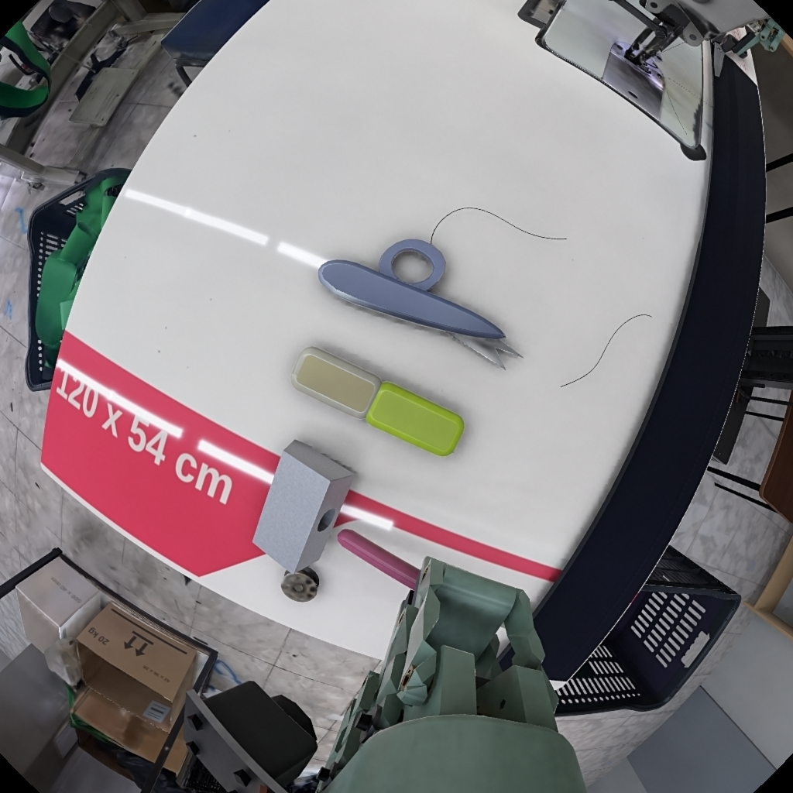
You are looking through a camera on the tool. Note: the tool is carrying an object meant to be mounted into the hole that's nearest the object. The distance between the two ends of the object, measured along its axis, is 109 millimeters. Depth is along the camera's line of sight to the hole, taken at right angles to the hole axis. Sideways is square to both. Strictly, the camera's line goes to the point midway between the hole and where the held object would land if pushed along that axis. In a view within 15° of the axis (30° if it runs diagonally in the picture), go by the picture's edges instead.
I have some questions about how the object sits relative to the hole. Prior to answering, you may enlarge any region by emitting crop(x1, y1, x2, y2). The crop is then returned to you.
crop(250, 470, 380, 600)
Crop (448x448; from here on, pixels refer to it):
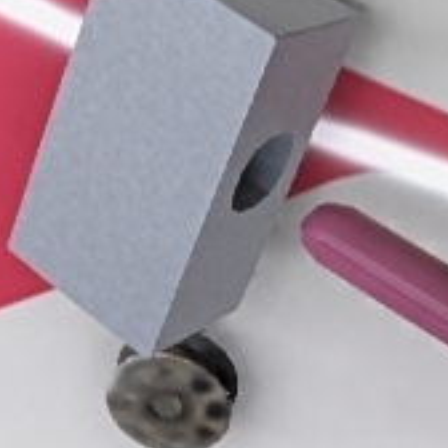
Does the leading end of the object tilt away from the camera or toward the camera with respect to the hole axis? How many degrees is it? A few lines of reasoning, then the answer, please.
If it were straight, the object would be seen about 72° from end-on
It's seen about 65° from end-on
Its rear end leans 72 - 65 = 7° toward the camera, so its leading end points away from the camera
=> away, 7°
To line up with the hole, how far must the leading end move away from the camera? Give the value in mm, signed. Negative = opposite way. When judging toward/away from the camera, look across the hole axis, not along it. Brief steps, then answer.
Leading end at [309, 216], hole at [262, 172]
Gap along the axis ≈ 13.4 mm
Pushed straight in, it lands at [242, 171]
Its miss has a component of 17.3 px toward the camera
Scale that way ≈ 2.26 px/mm
Offset = 17.3 / 2.26 = 7.7 mm
=> 7.7
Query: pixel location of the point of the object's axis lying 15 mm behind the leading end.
[385, 265]
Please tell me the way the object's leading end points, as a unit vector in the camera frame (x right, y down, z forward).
[-0.82, -0.33, 0.46]
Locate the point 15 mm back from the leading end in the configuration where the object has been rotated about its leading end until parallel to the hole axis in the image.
[388, 267]
